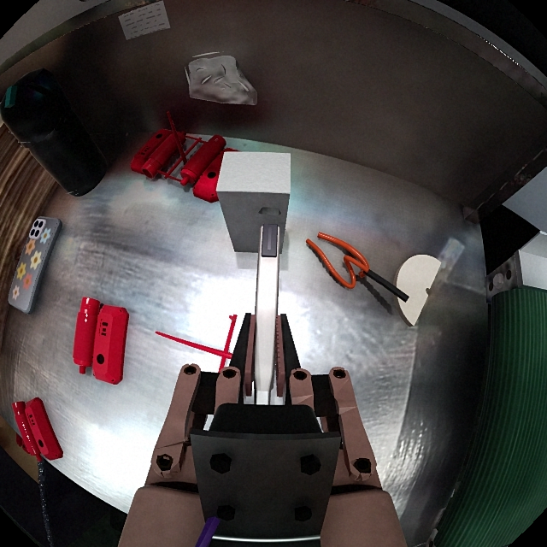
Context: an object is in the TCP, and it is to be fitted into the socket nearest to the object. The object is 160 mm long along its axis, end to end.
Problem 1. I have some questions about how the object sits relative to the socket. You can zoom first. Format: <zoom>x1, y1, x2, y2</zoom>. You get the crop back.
<zoom>210, 200, 340, 330</zoom>
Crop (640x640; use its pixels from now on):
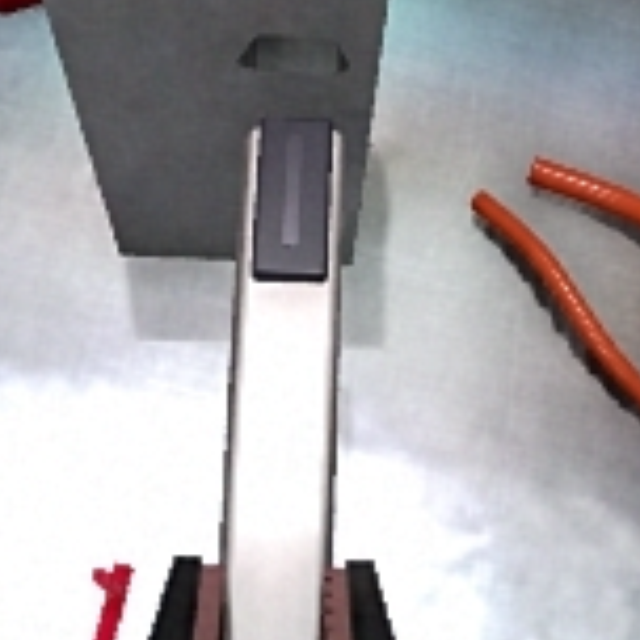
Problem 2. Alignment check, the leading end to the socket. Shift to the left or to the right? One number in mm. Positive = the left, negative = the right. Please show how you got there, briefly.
Leading end at (294, 128), socket at (293, 55)
Gap along the axis ≈ 12.8 mm
Pushed straight in, it lands at (298, 62)
Its miss has a component of 5.4 px to the right
Scale that way ≈ 5.95 px/mm
Offset = 5.4 / 5.95 = 0.9 mm
Answer: 0.9
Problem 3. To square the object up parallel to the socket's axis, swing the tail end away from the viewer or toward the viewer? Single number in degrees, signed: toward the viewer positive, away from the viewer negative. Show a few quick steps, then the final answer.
If it were straight, the object would be seen about 61° from end-on
It's seen about 61° from end-on
Its tail end leans 61 - 61 = 0°
Answer: 0
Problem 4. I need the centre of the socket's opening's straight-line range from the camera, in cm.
20.6 cm
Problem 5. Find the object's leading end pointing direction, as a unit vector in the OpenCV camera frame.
[0.04, -0.95, 0.31]
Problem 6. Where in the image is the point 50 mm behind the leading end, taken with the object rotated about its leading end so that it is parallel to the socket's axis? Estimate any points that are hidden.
(278, 423)
